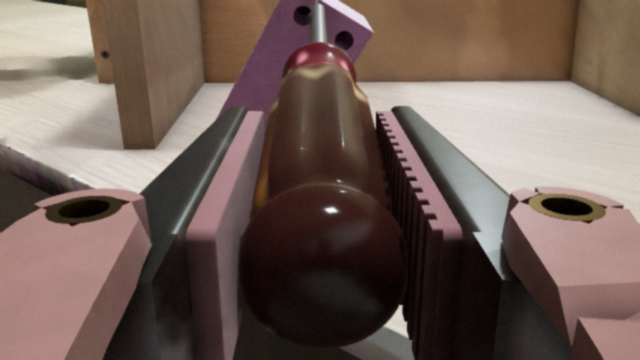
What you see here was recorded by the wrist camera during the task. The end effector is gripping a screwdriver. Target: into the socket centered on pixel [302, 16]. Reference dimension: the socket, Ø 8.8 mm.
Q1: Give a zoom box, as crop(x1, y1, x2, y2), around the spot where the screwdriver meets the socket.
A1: crop(270, 0, 370, 100)
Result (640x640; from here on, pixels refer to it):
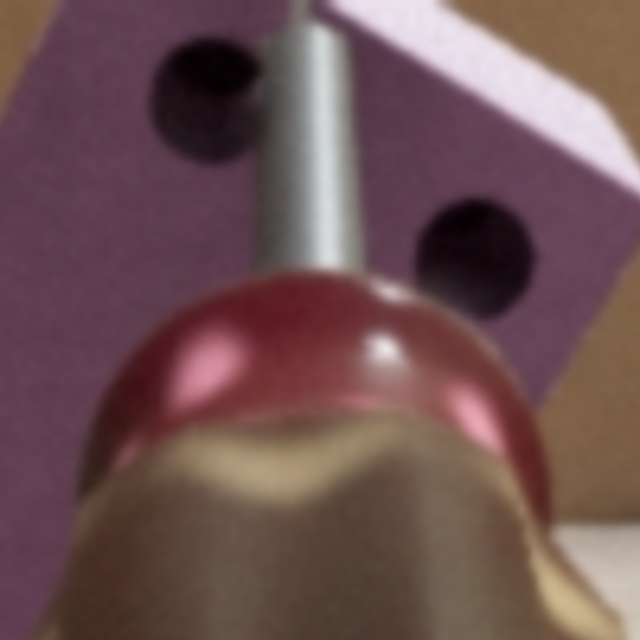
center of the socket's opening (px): (210,102)
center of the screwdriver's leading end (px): (304,39)
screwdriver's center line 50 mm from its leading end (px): (307,210)
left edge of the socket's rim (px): (148,102)
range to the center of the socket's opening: 26.8 cm
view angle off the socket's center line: 7.5 deg

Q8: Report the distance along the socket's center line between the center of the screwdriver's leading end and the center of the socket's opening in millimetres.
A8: Unclear from nearly end-on: roughly 4 to 32 mm. A look from the side would help.
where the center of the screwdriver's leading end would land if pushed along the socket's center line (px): (302,15)

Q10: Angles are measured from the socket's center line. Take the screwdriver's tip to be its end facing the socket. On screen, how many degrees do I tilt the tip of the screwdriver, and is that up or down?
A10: 3.9°, down

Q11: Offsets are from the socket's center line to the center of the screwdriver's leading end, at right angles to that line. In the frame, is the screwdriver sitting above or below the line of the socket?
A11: Above

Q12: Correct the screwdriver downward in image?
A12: Yes
